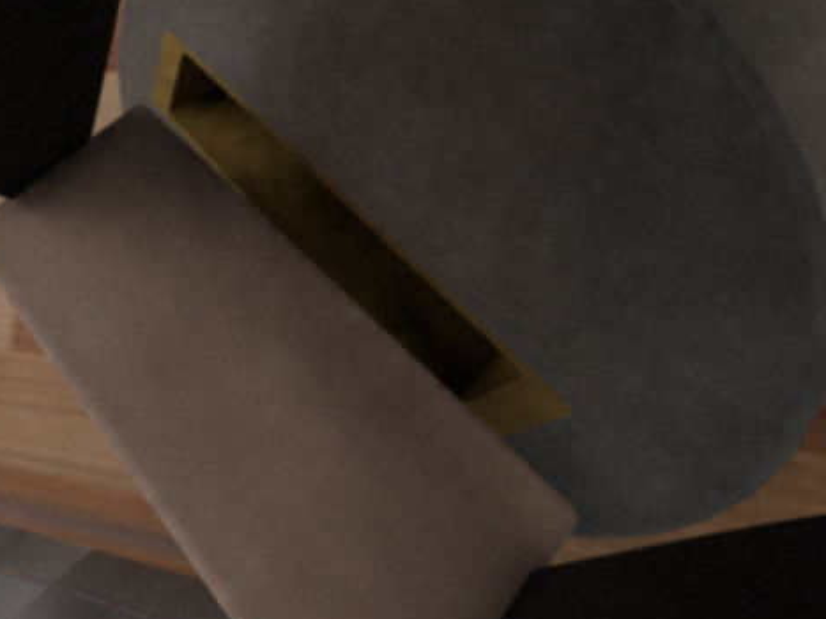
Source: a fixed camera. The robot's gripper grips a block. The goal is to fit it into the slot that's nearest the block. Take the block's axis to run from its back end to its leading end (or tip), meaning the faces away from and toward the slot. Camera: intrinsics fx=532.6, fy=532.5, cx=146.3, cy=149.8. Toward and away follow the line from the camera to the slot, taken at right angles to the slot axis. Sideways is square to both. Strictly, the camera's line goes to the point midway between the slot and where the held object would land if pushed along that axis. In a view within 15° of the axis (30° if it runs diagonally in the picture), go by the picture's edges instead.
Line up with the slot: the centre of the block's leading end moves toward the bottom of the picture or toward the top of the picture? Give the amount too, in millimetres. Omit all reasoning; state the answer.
7.1 mm up
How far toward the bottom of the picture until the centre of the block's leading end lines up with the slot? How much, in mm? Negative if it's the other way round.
-7.1
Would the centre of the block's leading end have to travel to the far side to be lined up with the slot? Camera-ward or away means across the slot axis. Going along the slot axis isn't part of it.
yes
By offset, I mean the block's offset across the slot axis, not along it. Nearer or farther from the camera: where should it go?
farther
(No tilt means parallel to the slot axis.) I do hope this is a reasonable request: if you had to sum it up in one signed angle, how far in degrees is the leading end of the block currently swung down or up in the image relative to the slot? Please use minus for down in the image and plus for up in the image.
+7°
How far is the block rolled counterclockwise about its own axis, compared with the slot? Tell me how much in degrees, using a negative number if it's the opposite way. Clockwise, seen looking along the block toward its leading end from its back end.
0
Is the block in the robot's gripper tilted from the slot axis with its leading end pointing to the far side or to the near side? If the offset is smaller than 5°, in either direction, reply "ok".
near side
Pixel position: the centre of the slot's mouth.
[302, 212]
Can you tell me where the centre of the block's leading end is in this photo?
[304, 280]
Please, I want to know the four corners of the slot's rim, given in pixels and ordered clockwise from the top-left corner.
[183, 49], [526, 376], [449, 410], [167, 113]
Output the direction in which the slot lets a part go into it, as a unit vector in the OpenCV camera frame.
[0.80, -0.39, 0.46]
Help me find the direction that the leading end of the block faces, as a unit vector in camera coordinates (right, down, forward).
[0.76, -0.58, 0.29]
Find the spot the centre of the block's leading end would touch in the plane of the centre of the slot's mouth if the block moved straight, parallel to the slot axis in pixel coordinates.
[364, 235]
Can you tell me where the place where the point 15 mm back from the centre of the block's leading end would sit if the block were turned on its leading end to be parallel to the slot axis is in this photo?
[211, 352]
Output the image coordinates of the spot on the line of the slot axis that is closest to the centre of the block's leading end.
[244, 250]
